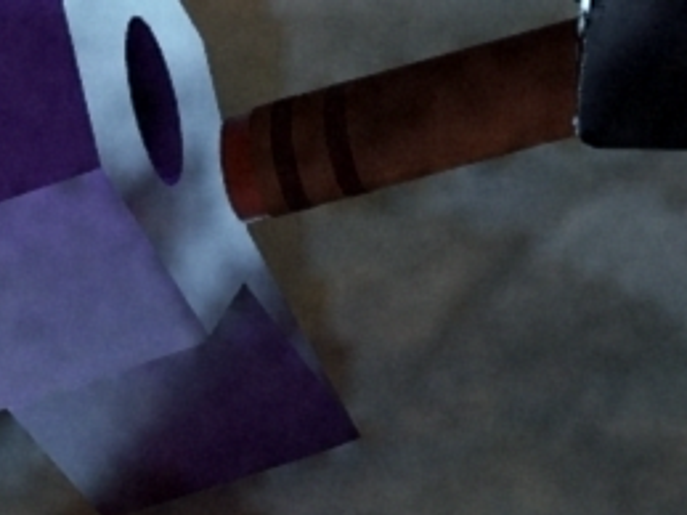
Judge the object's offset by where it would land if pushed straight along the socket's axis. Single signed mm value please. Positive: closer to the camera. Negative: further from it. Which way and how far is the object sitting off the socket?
-9
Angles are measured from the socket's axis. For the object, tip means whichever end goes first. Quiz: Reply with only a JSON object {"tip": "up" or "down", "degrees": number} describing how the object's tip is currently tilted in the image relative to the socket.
{"tip": "up", "degrees": 3.2}
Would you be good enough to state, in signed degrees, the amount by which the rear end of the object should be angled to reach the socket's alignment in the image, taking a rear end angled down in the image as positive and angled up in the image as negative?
-3.2°
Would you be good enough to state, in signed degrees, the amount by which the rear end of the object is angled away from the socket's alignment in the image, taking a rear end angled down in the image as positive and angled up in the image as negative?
+3.2°
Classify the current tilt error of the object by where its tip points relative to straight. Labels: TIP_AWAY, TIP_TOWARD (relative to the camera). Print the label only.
TIP_TOWARD
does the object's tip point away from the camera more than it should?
no
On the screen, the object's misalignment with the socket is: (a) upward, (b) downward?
(b) downward
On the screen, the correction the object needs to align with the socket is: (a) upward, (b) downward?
(a) upward
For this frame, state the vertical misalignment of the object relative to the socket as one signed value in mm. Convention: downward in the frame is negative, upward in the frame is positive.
-8 mm
